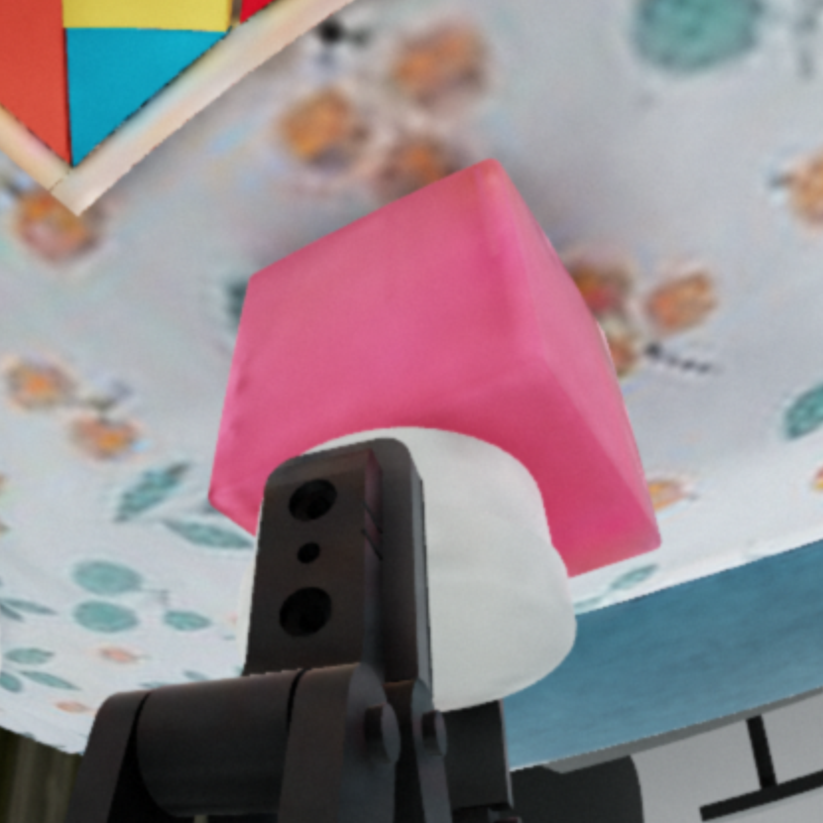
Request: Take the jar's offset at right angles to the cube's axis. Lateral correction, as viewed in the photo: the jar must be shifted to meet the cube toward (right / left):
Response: Right

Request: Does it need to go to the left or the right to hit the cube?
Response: right

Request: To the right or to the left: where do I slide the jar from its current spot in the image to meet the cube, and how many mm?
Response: To the right, 10 mm

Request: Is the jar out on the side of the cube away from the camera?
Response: No

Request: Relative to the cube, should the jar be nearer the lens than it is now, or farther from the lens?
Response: Farther

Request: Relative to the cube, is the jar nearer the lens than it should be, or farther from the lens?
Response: Nearer

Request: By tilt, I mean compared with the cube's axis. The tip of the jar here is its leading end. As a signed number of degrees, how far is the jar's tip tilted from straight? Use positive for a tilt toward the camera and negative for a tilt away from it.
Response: -1.6°
